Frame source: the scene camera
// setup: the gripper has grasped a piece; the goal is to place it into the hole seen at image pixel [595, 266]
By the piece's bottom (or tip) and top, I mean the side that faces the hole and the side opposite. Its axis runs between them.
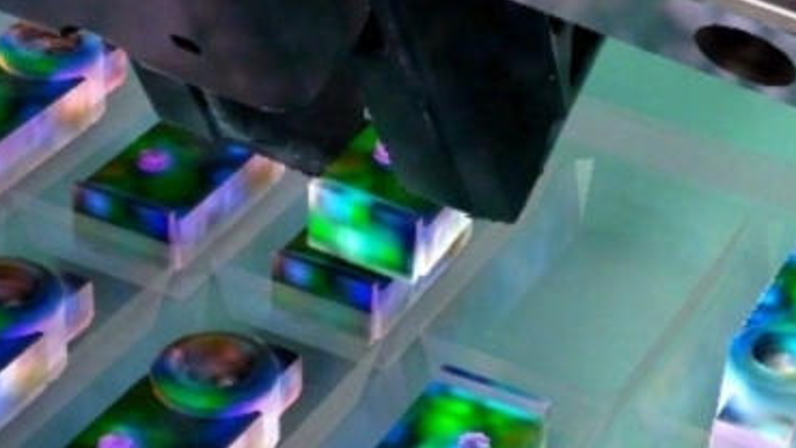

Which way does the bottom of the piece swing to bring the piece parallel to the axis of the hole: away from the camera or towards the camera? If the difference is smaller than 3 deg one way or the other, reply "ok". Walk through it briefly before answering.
If it were straight, the piece would be seen about 58° from end-on
It's seen about 51° from end-on
Its top leans 58 - 51 = 7° towards the camera, so its bottom points away from the camera
=> Towards
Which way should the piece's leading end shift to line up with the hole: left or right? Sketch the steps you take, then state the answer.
Bottom at [436, 178], hole at [595, 266]
Gap along the axis ≈ 8.7 mm
Pushed straight in, it lands at [431, 247]
Its miss has a component of 165.9 px left
Scale that way ≈ 9.42 px/mm
Offset = 165.9 / 9.42 = 17.6 mm
=> Right
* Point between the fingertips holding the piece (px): [429, 170]
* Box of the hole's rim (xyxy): [417, 153, 753, 398]
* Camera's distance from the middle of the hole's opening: 22.9 cm
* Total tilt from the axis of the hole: 6 deg
